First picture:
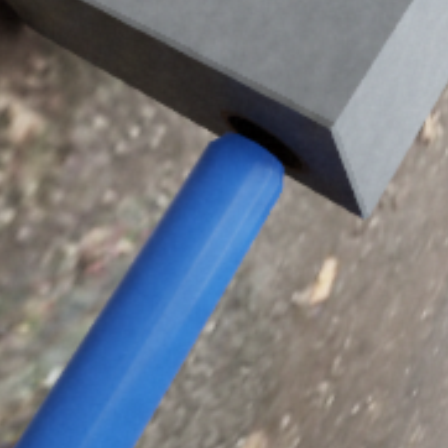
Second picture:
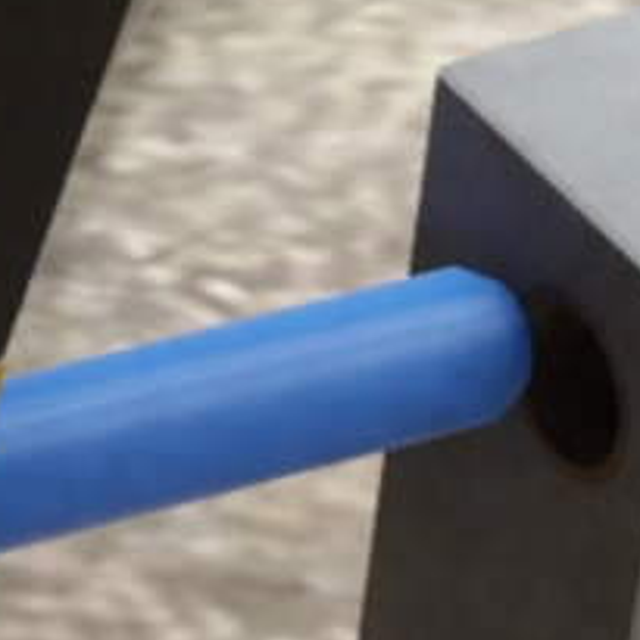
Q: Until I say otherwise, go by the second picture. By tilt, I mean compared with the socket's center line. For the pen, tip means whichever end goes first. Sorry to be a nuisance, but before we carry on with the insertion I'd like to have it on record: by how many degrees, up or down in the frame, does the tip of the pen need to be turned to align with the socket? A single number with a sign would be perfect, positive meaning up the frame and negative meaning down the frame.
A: +3°

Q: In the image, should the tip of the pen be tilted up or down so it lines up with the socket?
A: up

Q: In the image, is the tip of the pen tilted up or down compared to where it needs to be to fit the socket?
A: down

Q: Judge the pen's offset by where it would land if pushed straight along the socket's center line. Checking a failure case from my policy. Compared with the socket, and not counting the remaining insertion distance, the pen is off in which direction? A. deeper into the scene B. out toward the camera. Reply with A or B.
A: A

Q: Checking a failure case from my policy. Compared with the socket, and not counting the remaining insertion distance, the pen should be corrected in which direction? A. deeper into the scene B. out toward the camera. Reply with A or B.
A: B

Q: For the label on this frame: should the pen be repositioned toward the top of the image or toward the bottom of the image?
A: Bottom

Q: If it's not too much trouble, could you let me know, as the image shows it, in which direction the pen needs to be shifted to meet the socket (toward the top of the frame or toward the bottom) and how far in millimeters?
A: Toward the bottom of the frame, 4 mm
